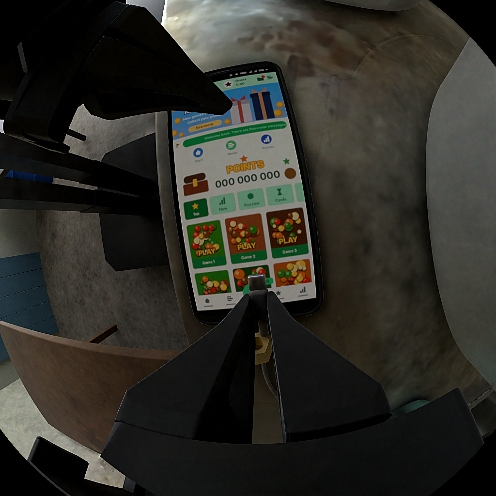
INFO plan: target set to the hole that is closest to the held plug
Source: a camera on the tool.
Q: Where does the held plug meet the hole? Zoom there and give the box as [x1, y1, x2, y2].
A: [230, 270, 330, 370]
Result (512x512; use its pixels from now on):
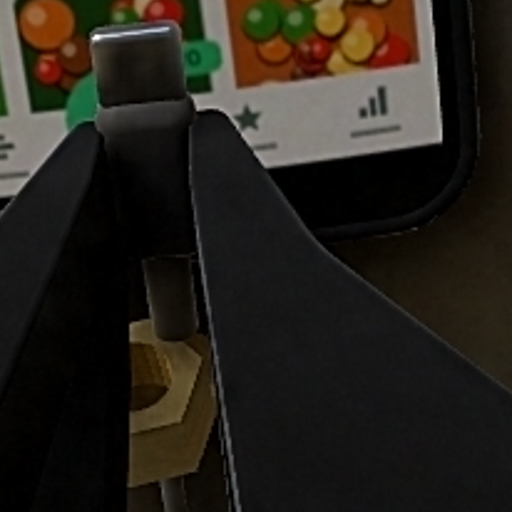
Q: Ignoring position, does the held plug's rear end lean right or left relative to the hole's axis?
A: Right
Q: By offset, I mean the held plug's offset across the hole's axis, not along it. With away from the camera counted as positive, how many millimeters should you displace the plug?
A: -3 mm
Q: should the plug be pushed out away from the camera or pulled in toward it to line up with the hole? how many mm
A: pulled in toward the camera, 3 mm
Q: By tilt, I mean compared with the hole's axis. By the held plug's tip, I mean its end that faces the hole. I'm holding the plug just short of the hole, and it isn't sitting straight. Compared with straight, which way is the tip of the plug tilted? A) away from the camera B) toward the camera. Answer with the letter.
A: B
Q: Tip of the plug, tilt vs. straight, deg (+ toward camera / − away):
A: 14°
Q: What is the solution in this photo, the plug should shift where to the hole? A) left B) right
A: A
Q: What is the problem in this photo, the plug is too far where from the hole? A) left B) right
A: B
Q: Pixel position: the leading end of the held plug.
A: [175, 326]
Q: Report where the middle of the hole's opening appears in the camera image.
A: [131, 376]
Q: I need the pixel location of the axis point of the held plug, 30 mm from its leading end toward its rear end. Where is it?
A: [142, 93]
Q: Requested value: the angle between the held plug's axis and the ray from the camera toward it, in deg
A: 45 degrees
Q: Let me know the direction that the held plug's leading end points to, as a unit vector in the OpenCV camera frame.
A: [0.14, 0.92, 0.37]
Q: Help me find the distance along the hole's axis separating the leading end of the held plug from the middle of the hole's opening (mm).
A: 2 mm
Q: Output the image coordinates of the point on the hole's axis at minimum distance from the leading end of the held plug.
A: [128, 367]
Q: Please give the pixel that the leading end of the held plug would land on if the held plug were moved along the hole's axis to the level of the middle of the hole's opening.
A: [178, 336]
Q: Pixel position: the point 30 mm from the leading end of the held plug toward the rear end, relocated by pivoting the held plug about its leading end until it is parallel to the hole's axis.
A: [130, 152]
